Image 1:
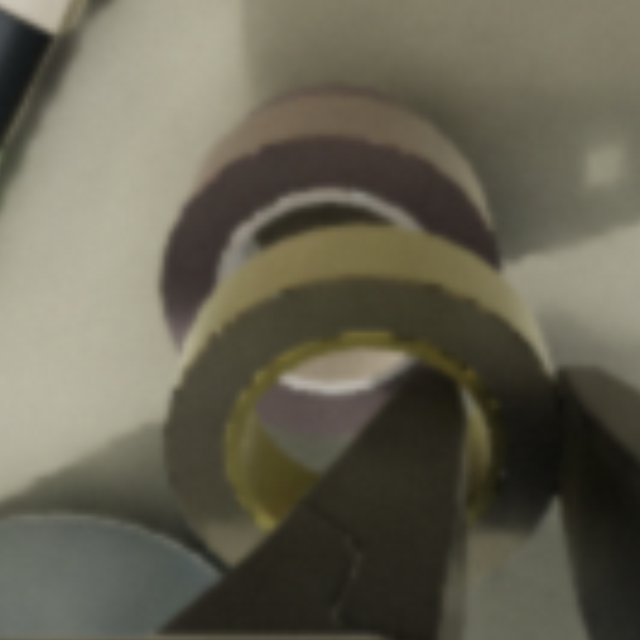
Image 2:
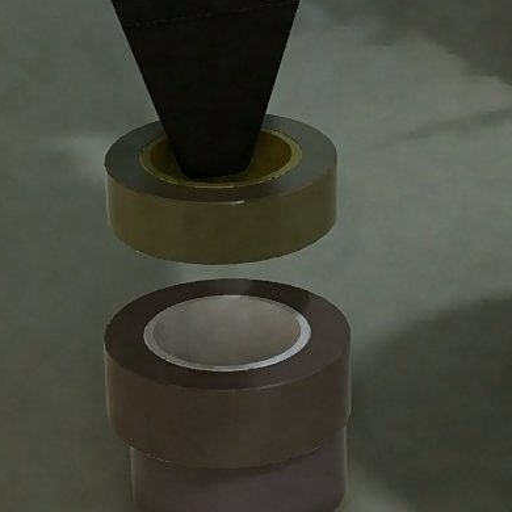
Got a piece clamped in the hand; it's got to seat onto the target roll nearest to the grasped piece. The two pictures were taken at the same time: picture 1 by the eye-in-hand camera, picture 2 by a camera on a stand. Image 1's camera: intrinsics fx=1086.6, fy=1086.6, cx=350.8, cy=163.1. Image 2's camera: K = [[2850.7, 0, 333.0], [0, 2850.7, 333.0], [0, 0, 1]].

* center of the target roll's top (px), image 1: (331, 295)
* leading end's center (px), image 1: (364, 388)
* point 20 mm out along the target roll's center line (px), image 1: (327, 392)
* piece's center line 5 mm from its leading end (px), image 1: (364, 417)
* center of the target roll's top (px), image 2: (226, 331)
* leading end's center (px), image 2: (223, 216)
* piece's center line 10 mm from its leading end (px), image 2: (220, 160)
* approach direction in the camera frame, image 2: [0.01, 0.89, 0.46]
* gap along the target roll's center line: 19.3 mm
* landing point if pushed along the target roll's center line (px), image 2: (225, 321)
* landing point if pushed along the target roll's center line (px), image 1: (363, 296)

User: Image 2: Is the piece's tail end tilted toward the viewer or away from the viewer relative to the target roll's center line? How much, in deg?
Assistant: 0 degrees

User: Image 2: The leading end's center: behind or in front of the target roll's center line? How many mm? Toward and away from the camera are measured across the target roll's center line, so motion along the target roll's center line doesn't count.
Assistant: behind, 3.8 mm

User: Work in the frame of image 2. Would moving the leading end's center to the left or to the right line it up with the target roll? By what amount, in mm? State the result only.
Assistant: right, 0.1 mm

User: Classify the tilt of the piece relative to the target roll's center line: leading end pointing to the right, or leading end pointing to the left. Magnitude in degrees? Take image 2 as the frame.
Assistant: 0 degrees

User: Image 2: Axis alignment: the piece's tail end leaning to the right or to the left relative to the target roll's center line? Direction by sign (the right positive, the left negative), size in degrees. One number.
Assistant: 0
